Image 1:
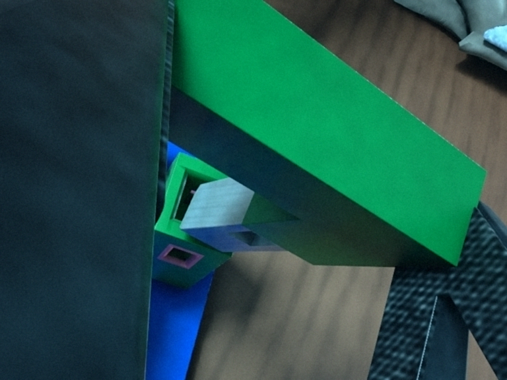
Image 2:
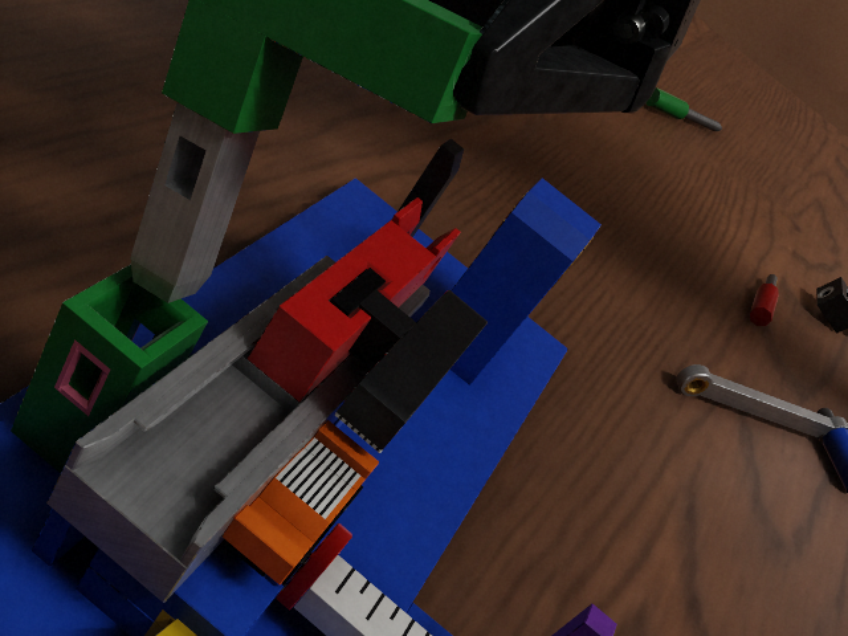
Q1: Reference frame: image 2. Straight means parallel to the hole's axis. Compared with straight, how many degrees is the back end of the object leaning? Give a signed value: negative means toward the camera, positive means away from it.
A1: +14°
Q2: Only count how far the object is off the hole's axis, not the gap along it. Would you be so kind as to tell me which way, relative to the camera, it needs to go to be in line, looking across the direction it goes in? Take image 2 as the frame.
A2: Toward the camera
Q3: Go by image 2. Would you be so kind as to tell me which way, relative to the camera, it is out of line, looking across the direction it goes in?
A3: Away from the camera
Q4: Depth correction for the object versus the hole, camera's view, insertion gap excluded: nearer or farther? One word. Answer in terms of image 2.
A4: nearer
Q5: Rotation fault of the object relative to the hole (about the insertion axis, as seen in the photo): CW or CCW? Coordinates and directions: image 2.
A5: CW
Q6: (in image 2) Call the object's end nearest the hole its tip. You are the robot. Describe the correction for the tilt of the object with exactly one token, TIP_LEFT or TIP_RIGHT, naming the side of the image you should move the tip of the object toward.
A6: TIP_LEFT
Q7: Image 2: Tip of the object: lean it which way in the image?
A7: Left
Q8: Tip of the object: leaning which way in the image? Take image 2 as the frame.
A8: Right
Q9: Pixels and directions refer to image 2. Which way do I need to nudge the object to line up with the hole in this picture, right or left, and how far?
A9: Left, 3 mm
